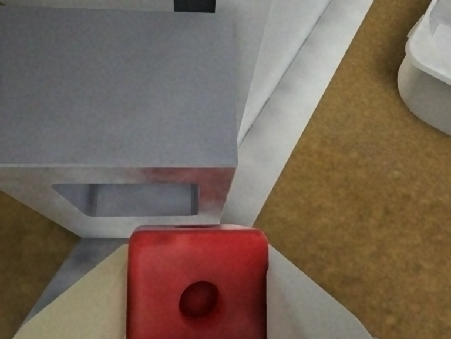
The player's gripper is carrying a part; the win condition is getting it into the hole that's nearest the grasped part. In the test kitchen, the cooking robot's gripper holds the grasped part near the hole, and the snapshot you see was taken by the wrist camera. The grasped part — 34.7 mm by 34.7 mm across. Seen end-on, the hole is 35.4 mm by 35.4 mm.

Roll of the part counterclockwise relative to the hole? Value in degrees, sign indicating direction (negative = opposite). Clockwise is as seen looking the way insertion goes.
-7
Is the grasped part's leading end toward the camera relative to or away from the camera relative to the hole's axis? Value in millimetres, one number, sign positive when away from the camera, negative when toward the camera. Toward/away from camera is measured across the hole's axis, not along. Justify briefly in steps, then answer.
Leading end at (193, 226), hole at (135, 202)
Gap along the axis ≈ 6.5 mm
Pushed straight in, it lands at (193, 204)
Its miss has a component of 1.4 px away from the camera
Scale that way ≈ 0.88 px/mm
Offset = 1.4 / 0.88 = 1.6 mm
Answer: 1.6
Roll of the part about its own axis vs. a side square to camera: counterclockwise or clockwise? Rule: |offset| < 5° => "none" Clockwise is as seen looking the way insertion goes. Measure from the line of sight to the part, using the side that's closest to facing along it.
Clockwise
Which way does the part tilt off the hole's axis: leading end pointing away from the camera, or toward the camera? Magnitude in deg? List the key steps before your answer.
If it were straight, the part would be seen about 79° from end-on
It's seen about 93° from end-on
Its rear end leans 93 - 79 = 14° away from the camera, so its leading end points toward the camera
Answer: 14° toward
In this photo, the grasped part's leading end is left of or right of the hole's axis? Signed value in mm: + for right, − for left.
16.4
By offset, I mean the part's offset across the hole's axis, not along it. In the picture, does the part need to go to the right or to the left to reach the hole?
It needs to go to the left.
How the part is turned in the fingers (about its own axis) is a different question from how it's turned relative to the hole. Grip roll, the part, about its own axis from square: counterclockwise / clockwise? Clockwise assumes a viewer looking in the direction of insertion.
Clockwise
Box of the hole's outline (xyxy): [46, 183, 200, 216]
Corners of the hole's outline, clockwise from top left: (46, 183), (200, 183), (198, 215), (87, 216)
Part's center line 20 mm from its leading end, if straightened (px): (193, 301)
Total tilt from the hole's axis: 14°
